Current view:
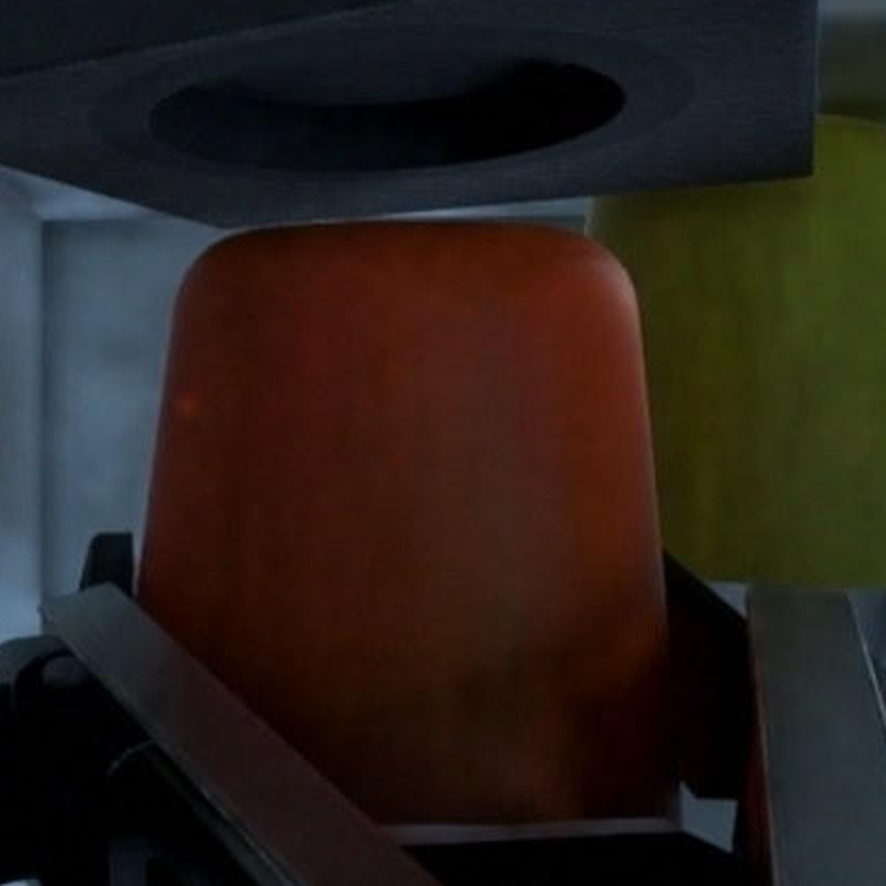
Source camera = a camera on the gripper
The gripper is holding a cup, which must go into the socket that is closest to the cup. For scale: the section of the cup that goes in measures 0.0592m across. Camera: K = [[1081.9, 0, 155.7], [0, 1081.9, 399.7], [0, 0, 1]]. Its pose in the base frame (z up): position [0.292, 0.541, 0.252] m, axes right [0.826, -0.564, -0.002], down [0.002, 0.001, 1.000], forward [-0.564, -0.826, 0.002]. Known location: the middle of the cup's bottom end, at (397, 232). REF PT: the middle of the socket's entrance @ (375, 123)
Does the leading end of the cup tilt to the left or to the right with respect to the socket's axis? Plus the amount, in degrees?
Right, 1°
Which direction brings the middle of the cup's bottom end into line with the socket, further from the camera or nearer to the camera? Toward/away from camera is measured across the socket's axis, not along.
Nearer
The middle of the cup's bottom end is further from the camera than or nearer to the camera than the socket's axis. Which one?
Further
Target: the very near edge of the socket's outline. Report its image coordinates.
(372, 51)
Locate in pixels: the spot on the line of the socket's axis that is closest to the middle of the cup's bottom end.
(375, 229)
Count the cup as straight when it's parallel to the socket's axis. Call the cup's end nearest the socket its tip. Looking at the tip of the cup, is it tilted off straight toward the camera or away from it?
Toward
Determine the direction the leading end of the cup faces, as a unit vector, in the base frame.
[0.05, 0.06, -1.00]
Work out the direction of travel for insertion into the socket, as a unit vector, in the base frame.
[0.00, 0.00, -1.00]
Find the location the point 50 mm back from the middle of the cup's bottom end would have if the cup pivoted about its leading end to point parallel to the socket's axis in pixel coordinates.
(396, 609)
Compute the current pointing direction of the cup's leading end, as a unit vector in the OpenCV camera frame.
[0.01, -1.00, -0.07]
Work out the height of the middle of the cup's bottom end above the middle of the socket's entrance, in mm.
14 mm
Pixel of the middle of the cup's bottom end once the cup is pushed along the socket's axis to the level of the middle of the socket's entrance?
(397, 129)
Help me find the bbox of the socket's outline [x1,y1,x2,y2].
[144, 49, 625, 171]
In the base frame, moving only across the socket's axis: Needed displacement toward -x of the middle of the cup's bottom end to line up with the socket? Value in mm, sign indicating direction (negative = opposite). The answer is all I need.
+1
